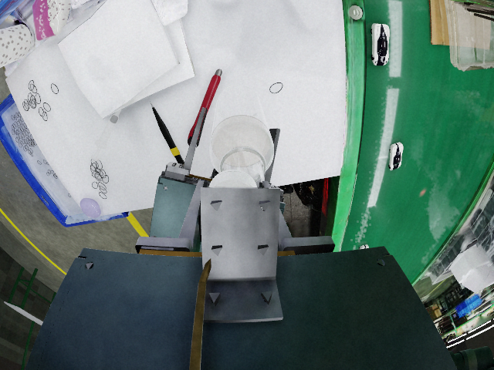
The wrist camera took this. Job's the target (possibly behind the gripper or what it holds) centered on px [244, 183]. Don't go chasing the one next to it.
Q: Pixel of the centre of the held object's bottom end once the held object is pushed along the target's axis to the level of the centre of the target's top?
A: [232, 186]
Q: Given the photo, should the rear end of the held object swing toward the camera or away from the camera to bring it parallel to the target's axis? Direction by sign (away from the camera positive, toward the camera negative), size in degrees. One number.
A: 13
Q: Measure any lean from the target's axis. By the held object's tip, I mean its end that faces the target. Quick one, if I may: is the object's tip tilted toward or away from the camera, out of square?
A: Away
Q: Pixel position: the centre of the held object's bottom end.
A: [232, 191]
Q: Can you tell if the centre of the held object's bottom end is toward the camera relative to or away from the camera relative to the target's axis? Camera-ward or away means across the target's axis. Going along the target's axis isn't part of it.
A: Away
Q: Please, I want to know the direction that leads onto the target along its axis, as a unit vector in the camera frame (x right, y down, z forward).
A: [-0.06, -0.65, 0.76]
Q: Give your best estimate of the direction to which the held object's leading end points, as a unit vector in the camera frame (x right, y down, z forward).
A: [-0.07, -0.46, 0.89]
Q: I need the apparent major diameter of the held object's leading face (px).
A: 49
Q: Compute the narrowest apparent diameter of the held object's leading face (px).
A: 42
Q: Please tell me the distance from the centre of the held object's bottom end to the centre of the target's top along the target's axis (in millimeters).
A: 7
